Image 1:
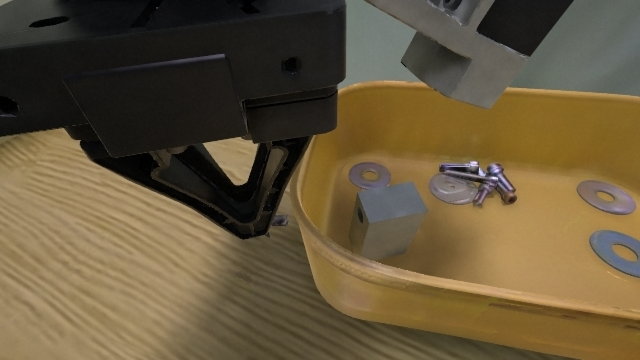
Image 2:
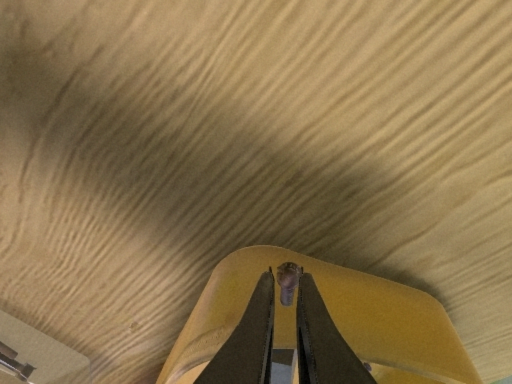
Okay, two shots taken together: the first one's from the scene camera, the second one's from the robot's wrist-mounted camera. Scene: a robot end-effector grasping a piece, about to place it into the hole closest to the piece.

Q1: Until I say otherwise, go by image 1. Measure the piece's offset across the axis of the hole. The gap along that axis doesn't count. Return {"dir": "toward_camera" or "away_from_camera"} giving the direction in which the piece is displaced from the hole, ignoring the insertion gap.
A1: {"dir": "away_from_camera"}
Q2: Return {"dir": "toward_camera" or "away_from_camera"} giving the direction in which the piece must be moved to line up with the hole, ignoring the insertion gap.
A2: {"dir": "toward_camera"}
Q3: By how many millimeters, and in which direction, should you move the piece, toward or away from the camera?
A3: 1.2 mm toward the camera
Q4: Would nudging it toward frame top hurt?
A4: Yes
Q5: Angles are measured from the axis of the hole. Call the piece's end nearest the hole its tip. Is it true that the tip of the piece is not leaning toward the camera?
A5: Yes
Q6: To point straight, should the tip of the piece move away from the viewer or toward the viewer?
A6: toward
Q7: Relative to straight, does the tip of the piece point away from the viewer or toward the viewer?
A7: away
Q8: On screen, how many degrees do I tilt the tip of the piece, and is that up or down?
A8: 8°, up
